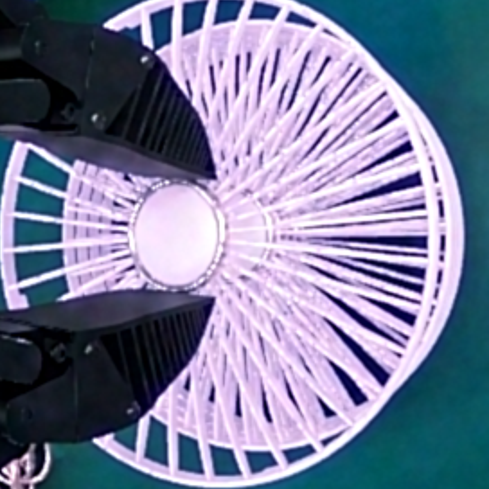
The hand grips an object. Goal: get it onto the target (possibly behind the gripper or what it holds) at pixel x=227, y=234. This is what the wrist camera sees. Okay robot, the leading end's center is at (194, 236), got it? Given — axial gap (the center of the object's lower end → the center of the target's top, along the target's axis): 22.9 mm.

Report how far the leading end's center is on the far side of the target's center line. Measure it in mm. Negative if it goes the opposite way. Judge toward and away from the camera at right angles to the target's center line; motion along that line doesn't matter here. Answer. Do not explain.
-0.5
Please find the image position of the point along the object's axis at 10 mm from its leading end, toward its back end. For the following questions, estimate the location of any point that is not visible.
(177, 235)
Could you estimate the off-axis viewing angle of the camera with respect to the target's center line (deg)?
25°
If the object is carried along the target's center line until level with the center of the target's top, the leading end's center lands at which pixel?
(228, 236)
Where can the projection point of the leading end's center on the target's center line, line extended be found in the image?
(193, 233)
